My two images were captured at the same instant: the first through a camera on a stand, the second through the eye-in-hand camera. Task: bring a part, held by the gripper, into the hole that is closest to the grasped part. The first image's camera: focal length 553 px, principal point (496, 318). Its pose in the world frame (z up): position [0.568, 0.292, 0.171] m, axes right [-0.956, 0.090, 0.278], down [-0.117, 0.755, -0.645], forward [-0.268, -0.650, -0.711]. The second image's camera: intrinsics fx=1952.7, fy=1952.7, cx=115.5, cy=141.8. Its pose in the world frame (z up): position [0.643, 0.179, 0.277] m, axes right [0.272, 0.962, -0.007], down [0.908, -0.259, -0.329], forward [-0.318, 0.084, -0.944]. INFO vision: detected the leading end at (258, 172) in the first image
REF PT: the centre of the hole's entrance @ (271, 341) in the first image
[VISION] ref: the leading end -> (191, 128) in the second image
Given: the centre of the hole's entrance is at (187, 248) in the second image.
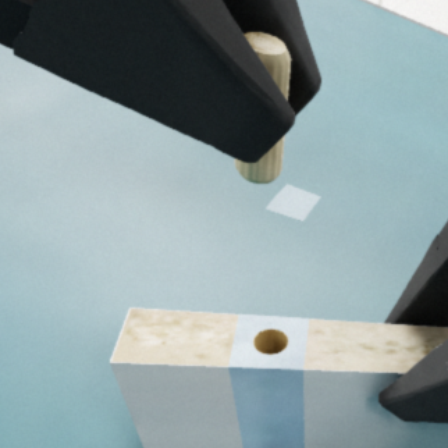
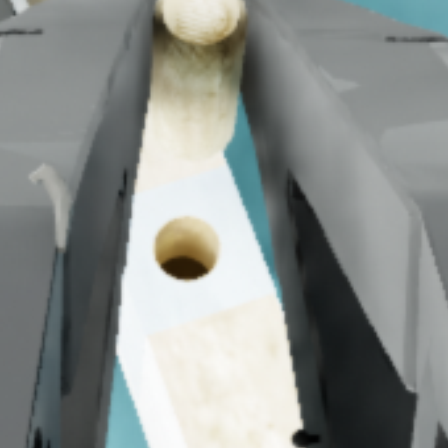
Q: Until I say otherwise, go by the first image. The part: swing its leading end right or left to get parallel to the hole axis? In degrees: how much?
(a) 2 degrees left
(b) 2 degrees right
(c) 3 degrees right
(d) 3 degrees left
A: c
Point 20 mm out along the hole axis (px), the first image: (269, 286)
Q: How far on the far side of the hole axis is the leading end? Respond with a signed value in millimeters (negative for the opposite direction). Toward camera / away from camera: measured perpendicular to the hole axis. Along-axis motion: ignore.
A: 1.9
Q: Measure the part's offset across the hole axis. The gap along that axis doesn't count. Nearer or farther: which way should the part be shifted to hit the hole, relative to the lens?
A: Nearer
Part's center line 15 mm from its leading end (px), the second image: (197, 60)
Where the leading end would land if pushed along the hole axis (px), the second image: (179, 267)
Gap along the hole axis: 48.6 mm
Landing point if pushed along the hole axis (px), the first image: (263, 336)
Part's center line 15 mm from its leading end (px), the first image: (261, 100)
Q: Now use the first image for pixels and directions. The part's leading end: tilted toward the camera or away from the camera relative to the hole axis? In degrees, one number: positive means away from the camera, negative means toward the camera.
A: 2
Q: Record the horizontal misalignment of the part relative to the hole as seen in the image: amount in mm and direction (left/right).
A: 1.6 mm left
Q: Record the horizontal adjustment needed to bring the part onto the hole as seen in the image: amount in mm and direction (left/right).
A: 1.6 mm right
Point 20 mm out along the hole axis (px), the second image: (192, 197)
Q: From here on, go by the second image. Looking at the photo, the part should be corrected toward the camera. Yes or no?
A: No
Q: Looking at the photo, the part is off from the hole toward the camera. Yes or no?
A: Yes
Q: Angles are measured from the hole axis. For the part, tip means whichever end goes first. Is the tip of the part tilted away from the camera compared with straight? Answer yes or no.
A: no
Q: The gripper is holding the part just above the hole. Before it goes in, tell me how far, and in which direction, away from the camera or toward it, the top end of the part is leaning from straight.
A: 4 degrees, away from the camera
